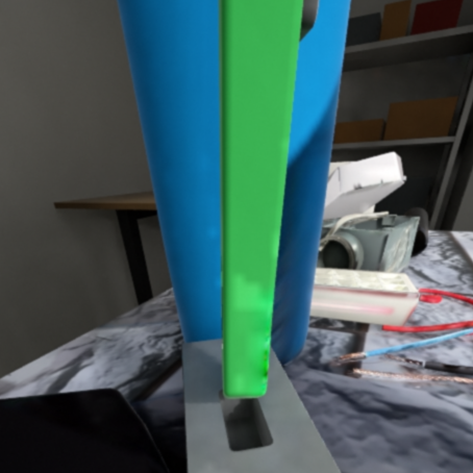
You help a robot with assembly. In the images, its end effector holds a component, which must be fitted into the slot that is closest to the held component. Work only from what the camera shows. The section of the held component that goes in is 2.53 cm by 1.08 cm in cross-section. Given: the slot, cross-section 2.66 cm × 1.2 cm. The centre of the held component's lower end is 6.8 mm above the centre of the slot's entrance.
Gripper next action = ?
Swing the component's top 3.5° left, pivoting on its lower end. Twist it 6.5° counterclockwise, as seen from its top. Shift the component 3.8 mm closer to the camera. Then guide it straight in.
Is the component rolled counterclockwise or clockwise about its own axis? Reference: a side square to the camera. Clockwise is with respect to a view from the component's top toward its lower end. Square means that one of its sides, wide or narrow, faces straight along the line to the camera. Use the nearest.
counterclockwise
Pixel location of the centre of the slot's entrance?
x=243, y=414
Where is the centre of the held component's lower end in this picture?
x=240, y=388
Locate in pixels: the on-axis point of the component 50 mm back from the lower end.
x=247, y=196
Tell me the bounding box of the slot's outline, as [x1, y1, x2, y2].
[217, 384, 274, 452]
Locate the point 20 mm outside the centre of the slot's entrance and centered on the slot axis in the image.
x=240, y=358
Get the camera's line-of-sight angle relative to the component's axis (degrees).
51.3°
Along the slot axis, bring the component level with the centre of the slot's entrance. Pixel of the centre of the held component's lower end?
x=241, y=405
